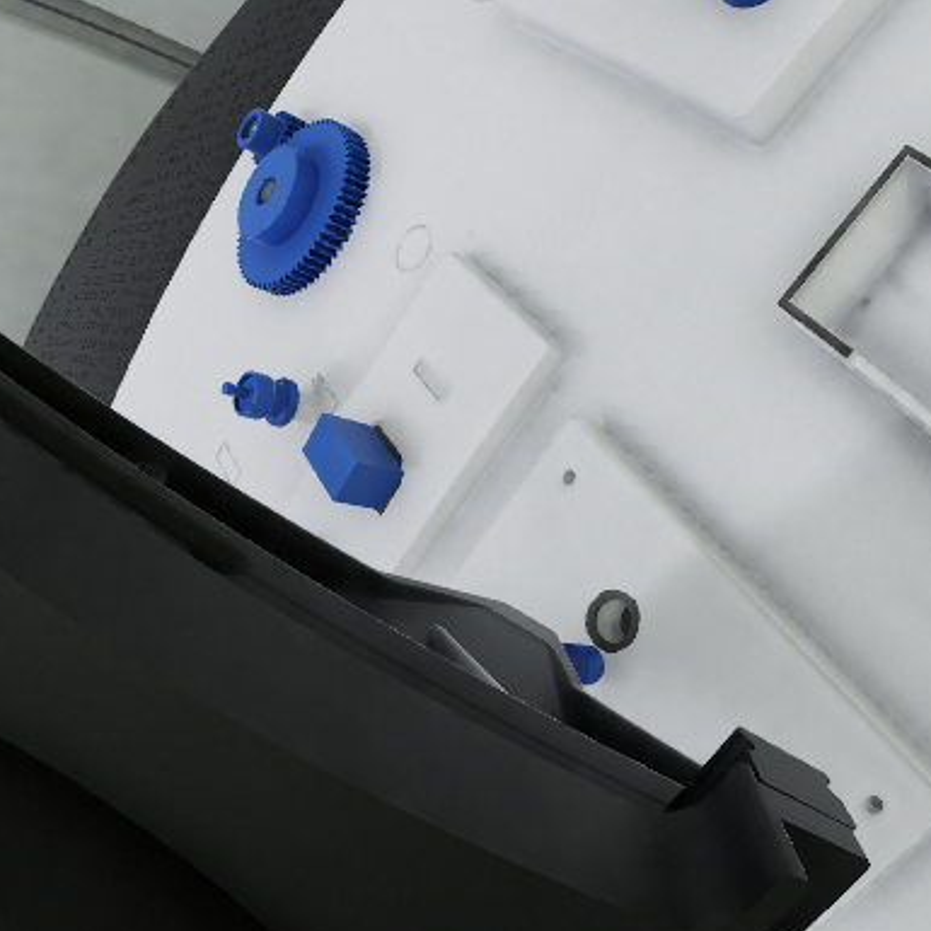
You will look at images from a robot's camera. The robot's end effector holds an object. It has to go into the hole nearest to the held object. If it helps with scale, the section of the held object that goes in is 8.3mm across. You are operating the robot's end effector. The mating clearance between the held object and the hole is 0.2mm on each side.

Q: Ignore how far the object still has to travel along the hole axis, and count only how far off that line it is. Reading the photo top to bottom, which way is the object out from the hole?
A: Toward the bottom
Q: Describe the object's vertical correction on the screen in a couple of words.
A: Move it up
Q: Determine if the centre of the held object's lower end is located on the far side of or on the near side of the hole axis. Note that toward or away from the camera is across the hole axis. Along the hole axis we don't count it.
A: far side
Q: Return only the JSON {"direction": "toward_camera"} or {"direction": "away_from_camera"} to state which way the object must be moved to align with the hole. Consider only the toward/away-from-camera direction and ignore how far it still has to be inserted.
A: {"direction": "toward_camera"}
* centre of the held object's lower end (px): [587, 665]
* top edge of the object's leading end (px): [587, 644]
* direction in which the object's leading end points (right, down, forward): [0.47, 0.15, 0.87]
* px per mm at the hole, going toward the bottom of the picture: 5.0
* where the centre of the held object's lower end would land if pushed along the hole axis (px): [595, 664]
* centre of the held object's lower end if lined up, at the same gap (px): [603, 620]
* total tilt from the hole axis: 3 deg
